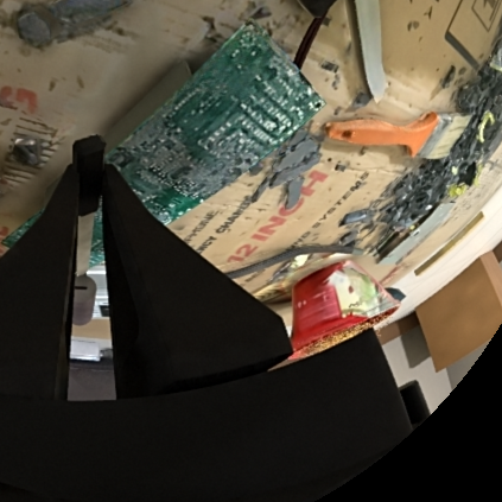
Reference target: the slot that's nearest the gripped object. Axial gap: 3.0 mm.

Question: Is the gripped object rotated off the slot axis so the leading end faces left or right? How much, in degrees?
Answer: left, 0.2 degrees

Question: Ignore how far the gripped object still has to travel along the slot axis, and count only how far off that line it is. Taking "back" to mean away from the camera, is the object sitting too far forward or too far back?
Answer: too far back

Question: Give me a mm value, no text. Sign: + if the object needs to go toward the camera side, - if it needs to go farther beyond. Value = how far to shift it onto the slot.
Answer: 7.3

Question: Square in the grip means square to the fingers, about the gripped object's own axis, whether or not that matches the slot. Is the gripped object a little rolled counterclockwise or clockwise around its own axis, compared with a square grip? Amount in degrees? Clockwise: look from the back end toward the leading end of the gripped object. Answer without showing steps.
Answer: counterclockwise, 23.8 degrees

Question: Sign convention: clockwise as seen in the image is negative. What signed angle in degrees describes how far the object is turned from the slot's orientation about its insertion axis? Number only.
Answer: 27.9

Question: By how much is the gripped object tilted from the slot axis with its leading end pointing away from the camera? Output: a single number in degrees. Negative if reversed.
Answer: 5.3
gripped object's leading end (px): (82, 274)
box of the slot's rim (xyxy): [73, 285, 87, 290]
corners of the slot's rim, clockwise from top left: (73, 285), (87, 286), (87, 290), (73, 289)
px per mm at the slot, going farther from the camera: 1.6
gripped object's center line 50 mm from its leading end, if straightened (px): (84, 227)
